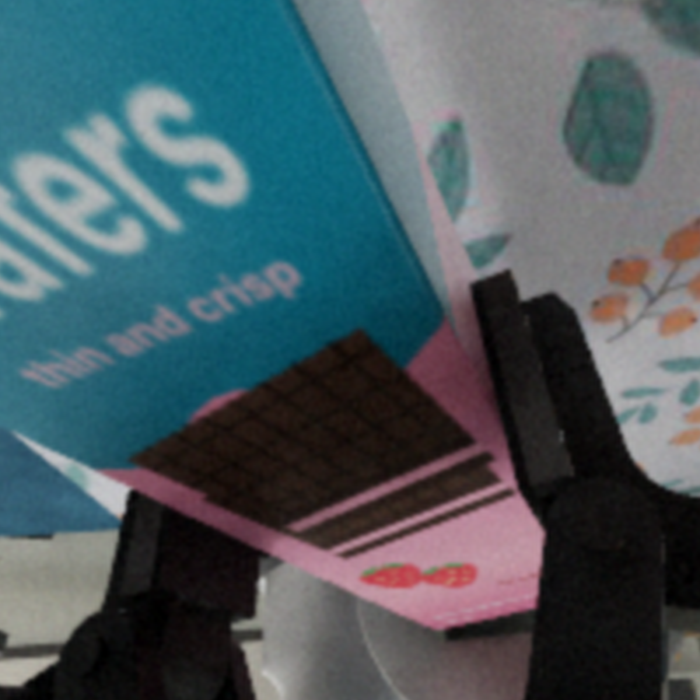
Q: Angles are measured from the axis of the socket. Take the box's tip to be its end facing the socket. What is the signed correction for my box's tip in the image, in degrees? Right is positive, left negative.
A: -9.1°
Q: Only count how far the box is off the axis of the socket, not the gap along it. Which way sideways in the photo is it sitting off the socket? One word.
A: left
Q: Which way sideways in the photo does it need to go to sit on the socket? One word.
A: right
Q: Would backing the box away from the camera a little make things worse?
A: Yes
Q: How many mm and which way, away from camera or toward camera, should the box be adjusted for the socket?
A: 3.3 mm toward the camera.
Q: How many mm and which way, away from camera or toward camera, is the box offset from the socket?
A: 3.3 mm away from the camera.
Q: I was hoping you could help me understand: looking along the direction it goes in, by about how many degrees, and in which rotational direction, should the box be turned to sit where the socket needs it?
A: 4.6° clockwise
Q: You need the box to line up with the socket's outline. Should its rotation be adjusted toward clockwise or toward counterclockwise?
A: It should be adjusted toward clockwise.
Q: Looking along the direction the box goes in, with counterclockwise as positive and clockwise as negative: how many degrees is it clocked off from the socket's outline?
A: 4.6°
